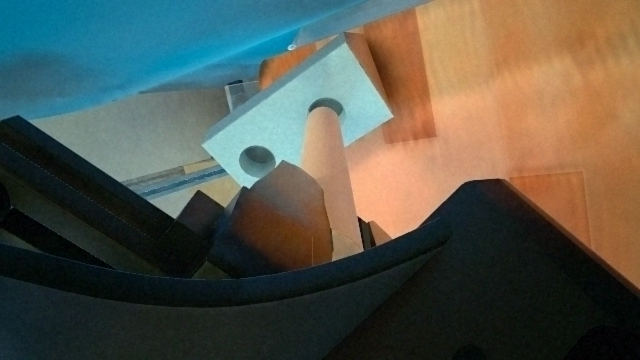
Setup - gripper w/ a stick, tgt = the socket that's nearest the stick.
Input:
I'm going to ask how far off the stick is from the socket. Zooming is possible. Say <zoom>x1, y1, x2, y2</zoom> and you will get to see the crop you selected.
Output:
<zoom>230, 80, 380, 230</zoom>
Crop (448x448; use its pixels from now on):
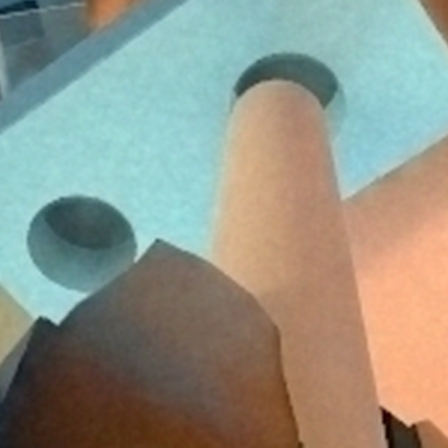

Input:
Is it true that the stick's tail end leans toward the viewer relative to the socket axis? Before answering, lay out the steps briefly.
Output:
If it were straight, the stick would be seen about 23° from end-on
It's seen about 14° from end-on
Its tail end leans 23 - 14 = 9° toward the viewer, so its leading end points away from the viewer
Answer: yes

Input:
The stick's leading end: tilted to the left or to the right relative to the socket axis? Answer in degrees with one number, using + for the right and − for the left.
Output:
0

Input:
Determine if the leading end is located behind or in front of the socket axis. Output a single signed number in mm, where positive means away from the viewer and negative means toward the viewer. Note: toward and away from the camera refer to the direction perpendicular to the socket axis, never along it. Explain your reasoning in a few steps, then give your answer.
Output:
Leading end at (277, 127), socket at (287, 108)
Gap along the axis ≈ 12.0 mm
Pushed straight in, it lands at (276, 98)
Its miss has a component of 10.7 px toward the viewer
Scale that way ≈ 5.78 px/mm
Offset = 10.7 / 5.78 = 1.9 mm
Answer: -1.9

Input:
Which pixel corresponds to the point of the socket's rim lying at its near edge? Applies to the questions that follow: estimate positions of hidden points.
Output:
(284, 52)

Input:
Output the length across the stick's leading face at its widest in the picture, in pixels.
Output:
98

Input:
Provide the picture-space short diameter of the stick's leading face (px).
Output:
95

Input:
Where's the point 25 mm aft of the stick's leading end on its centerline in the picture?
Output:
(279, 172)

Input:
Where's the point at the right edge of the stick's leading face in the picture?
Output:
(326, 124)

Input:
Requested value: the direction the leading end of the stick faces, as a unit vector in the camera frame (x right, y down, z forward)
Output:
[0.00, -0.37, 0.93]

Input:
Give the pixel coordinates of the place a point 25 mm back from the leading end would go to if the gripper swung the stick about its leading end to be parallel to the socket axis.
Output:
(281, 201)

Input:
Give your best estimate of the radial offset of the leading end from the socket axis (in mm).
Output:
2.6
